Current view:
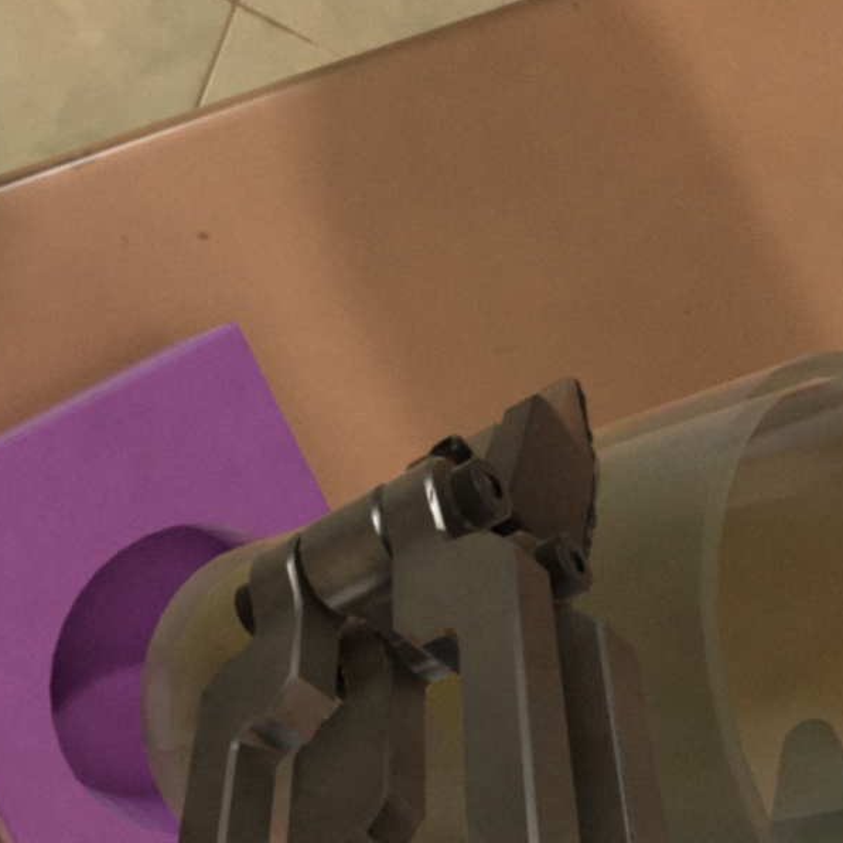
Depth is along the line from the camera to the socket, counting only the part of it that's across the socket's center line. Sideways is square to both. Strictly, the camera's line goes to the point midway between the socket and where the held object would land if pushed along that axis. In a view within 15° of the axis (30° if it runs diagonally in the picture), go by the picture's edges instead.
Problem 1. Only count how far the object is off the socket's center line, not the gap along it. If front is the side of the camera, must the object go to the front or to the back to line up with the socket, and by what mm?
To the front, 5.2 mm.
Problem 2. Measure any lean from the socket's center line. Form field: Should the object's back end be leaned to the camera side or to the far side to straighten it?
The back end should be leaned 6° to the camera side.
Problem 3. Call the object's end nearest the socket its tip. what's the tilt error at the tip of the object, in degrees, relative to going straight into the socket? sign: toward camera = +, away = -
+6°
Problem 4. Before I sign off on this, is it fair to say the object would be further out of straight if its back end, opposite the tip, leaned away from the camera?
Yes
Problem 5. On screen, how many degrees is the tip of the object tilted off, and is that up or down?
12°, down
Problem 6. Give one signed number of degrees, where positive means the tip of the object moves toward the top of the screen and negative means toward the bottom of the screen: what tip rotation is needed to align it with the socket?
12
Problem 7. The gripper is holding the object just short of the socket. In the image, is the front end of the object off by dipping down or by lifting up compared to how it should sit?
down
